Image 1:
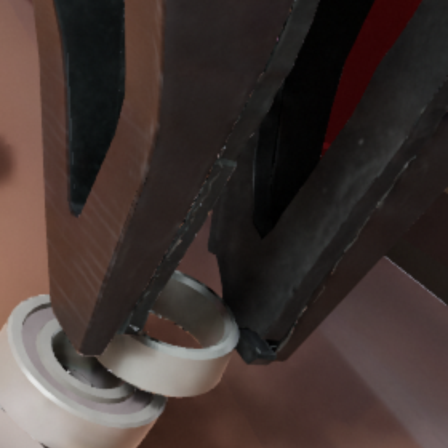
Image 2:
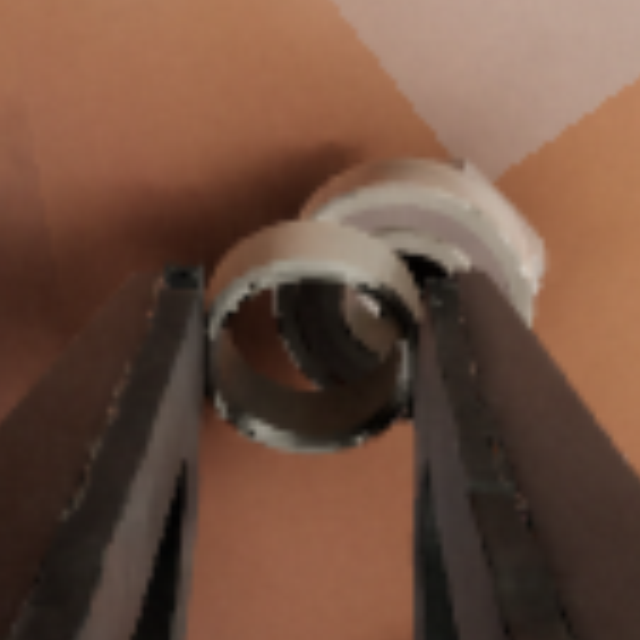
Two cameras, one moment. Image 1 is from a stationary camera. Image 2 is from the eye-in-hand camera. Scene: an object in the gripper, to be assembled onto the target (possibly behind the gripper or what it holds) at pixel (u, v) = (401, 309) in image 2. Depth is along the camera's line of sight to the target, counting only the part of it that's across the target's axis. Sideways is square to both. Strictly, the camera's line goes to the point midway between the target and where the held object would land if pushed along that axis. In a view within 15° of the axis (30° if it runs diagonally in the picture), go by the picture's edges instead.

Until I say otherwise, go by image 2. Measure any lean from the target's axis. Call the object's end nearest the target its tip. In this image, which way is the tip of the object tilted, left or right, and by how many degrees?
Left, 7 degrees
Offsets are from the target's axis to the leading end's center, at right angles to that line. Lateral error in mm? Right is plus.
-7.0 mm
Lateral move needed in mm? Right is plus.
7.0 mm
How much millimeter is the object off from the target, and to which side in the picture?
7.0 mm to the left
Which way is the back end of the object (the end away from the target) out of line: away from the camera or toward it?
Away from the camera
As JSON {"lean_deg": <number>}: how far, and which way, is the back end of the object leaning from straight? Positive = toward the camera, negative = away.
{"lean_deg": -5}
